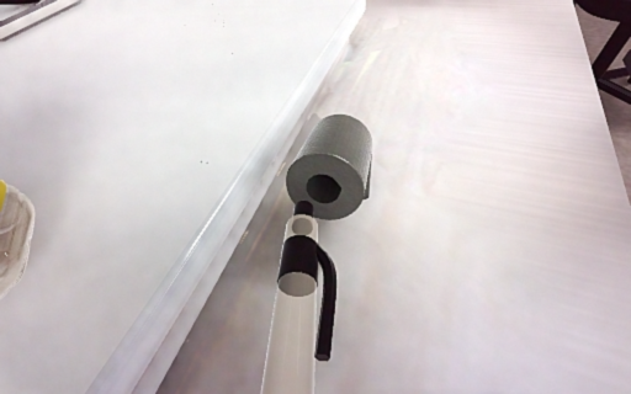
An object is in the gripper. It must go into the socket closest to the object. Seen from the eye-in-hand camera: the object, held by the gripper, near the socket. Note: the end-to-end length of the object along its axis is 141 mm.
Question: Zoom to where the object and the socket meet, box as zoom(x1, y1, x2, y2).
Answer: zoom(240, 110, 410, 280)
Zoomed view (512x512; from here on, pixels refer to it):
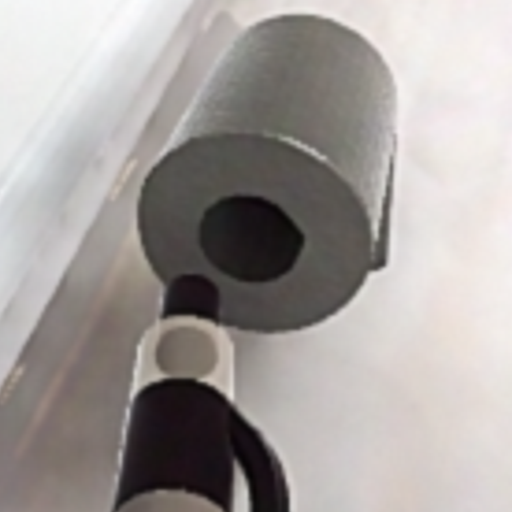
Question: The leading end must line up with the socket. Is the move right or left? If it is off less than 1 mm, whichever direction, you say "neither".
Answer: right
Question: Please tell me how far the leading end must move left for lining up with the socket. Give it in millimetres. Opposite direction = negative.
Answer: -4.5
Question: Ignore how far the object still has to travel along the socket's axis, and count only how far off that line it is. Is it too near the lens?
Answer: Yes
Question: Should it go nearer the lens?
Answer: No
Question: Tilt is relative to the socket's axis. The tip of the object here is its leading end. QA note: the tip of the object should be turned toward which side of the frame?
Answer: Right
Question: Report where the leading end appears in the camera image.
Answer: [191, 296]
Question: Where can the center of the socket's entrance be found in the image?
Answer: [251, 240]
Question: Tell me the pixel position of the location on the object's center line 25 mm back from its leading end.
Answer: [177, 453]
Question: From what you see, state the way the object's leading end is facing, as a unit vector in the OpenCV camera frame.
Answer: [0.03, -0.59, 0.80]
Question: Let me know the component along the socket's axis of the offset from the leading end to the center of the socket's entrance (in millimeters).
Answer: 19.7 mm
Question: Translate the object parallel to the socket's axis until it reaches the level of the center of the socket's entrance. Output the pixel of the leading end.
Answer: [228, 210]
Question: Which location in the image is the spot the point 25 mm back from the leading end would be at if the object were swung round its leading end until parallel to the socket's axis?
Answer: [126, 447]
